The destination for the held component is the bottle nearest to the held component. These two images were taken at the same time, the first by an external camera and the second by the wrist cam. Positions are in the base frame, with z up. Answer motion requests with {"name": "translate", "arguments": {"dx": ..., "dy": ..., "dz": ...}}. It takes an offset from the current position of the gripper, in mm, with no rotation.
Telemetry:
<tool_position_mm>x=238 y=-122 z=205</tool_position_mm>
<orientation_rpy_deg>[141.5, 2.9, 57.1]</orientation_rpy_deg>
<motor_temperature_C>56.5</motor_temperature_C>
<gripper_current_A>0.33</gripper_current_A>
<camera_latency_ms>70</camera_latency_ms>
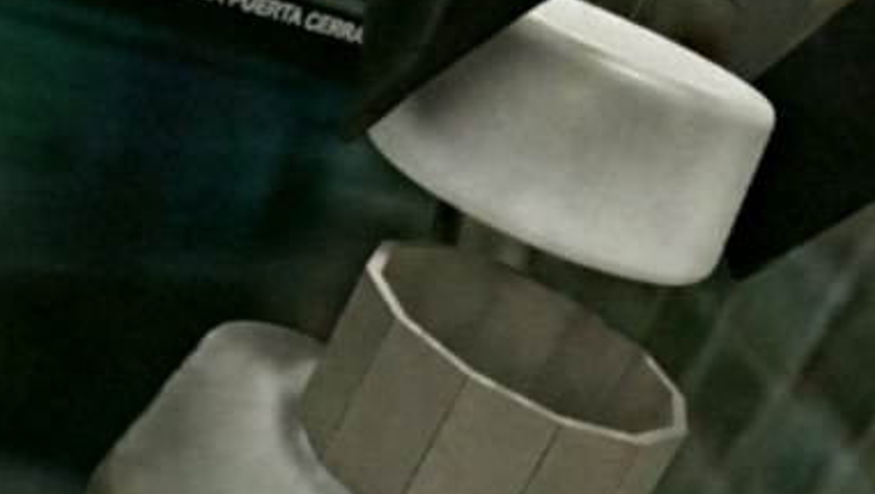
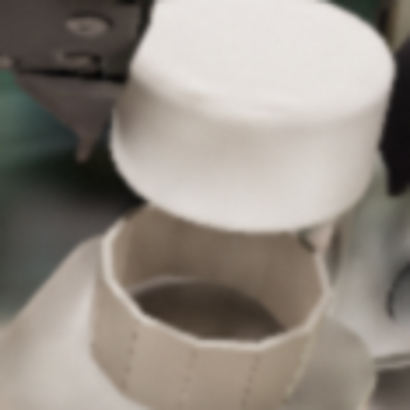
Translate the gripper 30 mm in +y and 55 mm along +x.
{"name": "translate", "arguments": {"dx": 55, "dy": 30, "dz": 0}}

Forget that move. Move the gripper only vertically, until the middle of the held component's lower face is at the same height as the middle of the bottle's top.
{"name": "translate", "arguments": {"dx": 0, "dy": 0, "dz": -9}}

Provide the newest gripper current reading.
0.33 A
